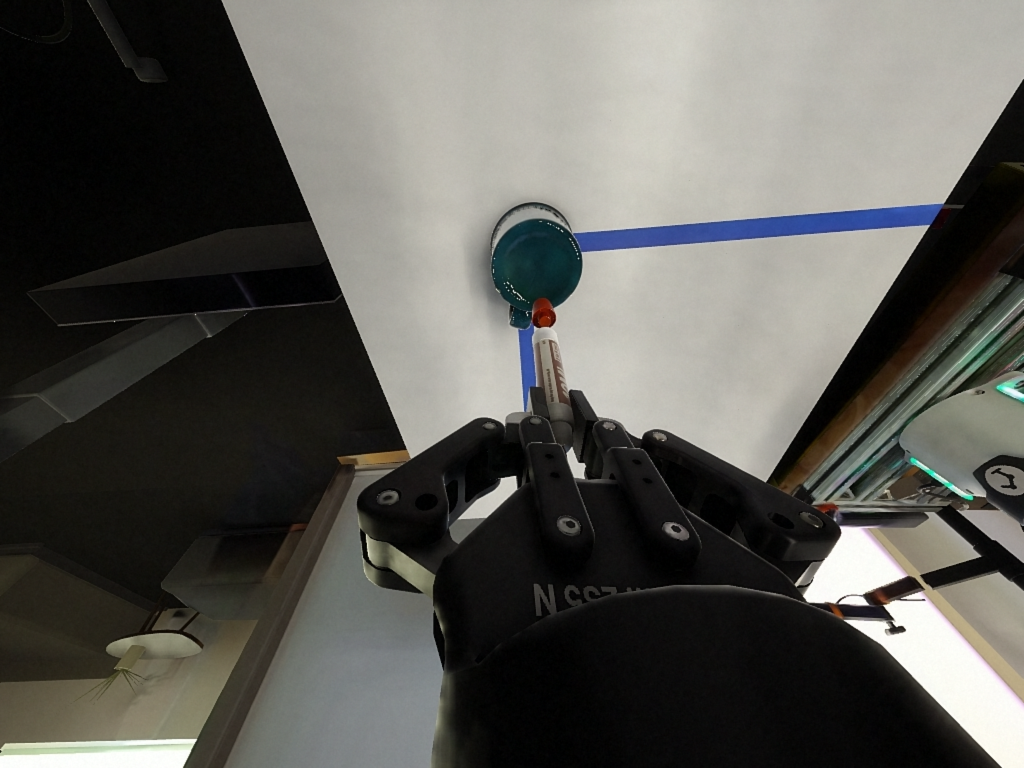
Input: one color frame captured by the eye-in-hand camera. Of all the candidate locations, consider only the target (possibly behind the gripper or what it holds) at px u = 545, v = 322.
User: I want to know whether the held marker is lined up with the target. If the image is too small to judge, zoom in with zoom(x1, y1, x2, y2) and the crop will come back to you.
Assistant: zoom(520, 300, 620, 400)
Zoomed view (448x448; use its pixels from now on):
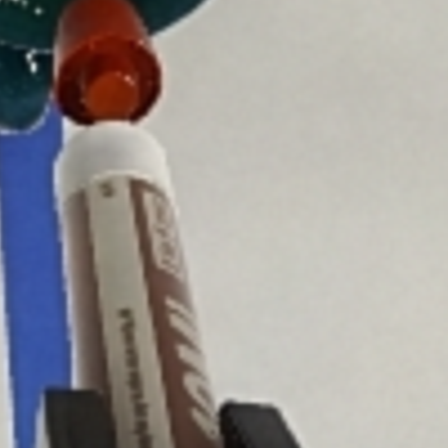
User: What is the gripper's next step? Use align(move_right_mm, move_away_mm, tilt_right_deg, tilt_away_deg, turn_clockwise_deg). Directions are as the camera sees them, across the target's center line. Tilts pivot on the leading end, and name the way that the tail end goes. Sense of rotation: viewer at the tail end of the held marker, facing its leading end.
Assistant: align(2.5, -4.0, 1, 0, 0)
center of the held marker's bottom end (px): [110, 170]
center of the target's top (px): [112, 98]
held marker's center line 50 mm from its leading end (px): [138, 355]
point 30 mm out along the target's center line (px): [130, 187]
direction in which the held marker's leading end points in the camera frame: [0.01, -0.60, 0.80]
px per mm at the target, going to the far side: 5.4
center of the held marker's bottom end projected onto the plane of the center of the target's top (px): [101, 123]
